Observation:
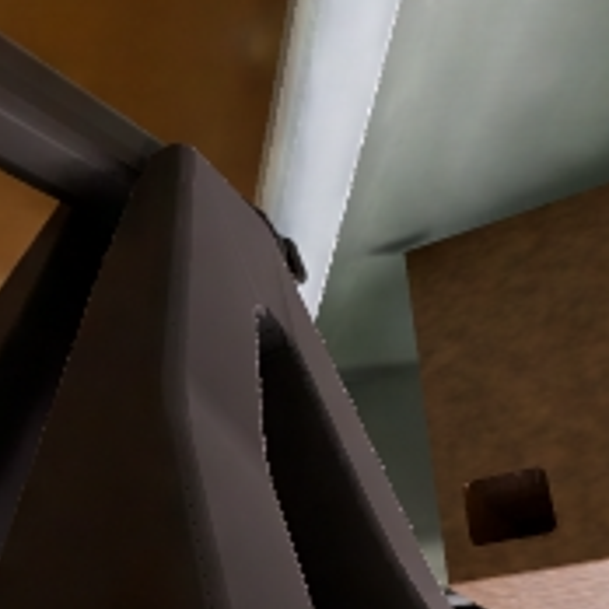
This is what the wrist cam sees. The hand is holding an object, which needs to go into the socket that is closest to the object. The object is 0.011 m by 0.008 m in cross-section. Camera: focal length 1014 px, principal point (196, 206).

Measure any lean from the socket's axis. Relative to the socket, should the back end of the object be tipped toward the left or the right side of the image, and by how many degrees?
Toward the left side, 3 degrees

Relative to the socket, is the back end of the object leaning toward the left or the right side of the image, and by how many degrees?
Toward the right side, 3 degrees

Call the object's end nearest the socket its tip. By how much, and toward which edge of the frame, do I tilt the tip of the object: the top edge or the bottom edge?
13° toward the bottom edge

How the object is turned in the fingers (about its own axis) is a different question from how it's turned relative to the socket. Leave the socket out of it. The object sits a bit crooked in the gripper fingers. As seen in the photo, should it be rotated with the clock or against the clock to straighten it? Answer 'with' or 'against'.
with

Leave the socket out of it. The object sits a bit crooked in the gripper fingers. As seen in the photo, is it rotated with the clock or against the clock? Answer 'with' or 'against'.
against

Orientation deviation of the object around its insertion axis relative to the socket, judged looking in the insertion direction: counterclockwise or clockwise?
counterclockwise

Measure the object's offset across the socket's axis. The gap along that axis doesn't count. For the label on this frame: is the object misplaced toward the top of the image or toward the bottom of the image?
Top

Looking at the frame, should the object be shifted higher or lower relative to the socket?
Lower
